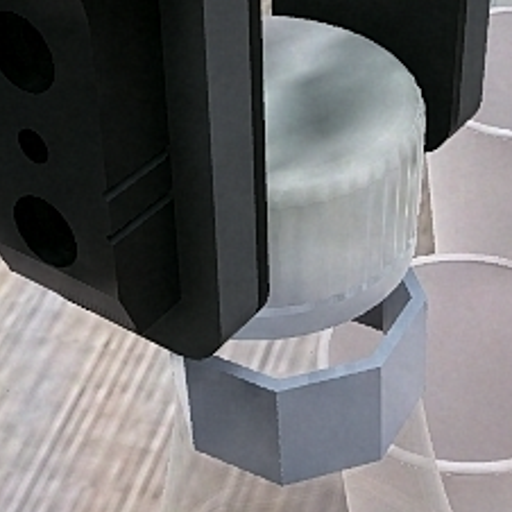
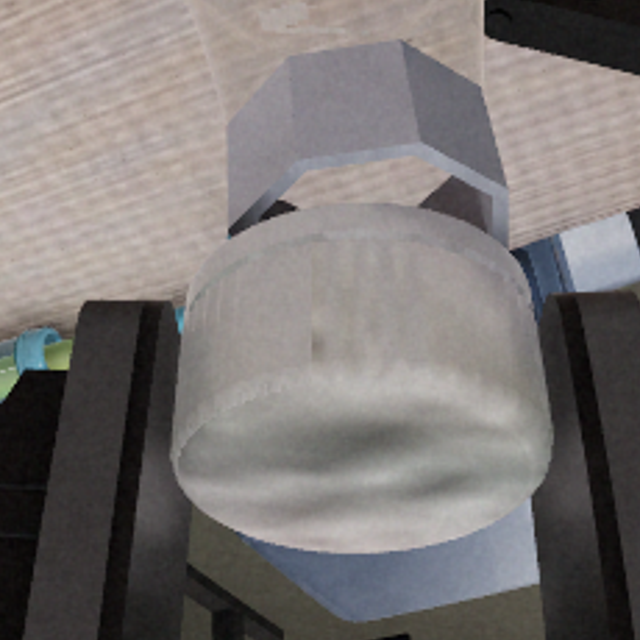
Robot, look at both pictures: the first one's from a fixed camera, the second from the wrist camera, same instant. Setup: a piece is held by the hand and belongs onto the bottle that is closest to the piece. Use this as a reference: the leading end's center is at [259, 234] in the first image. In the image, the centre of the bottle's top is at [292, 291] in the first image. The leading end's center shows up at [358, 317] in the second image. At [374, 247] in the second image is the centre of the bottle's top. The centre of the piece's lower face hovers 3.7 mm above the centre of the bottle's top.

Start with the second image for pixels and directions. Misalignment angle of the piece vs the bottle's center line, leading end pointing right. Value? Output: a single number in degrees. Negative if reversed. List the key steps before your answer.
Leading end at [358, 317]
10 mm back along its center line: [361, 412]
If it were straight, that would be at [369, 412]
The difference has a component of 8.0 px left
At about 11.78 px/mm, that's 8.0 / 11.78 = 0.7 mm
Its tail end leans asin(0.7 / 10) = 4° that way, so its leading end points right
=> 4

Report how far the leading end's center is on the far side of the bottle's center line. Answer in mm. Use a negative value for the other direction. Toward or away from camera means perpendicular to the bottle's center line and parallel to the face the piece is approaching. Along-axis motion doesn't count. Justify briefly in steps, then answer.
The second image: leading end at [358, 317], bottle at [374, 247]
The first image: leading end at [259, 234], bottle at [292, 291]
Let g be the gap along the axis, d the offset away from the second image's camera, and s the offset to the right in the second image
s ≈ -2.2 mm
In the second image it looks 6.1 mm out along the axis: 0.77 g + 0.64 d + 0.01 s = 6.1
In the first image it looks -3.1 mm across the axis (right is positive): -0.84 d - 0.55 s = -3.1
Solving: g = 3.7 mm, d = 5.1 mm
=> 5.1

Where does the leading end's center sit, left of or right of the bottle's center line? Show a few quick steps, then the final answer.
Leading end at [358, 317], bottle at [374, 247]
Gap along the axis ≈ 3.7 mm
Pushed straight on, it lands at [355, 285]
Its miss has a component of 23.7 px left
Scale that way ≈ 10.99 px/mm
Offset = 23.7 / 10.99 = 2.2 mm
=> left

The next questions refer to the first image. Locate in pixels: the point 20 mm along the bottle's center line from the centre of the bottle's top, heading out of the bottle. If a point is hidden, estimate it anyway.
[284, 130]

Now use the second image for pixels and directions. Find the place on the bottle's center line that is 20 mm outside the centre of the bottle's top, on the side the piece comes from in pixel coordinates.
[399, 444]

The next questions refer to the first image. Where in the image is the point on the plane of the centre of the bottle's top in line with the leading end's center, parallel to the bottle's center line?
[261, 261]

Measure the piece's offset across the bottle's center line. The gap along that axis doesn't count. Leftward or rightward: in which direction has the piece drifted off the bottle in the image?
Leftward

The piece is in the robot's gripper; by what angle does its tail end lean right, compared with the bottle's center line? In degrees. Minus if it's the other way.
3

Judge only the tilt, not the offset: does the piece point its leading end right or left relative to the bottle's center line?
left

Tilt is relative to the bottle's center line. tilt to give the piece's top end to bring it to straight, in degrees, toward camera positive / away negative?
+3°

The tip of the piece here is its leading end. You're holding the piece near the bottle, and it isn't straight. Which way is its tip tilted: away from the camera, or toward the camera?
toward

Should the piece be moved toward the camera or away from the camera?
toward the camera
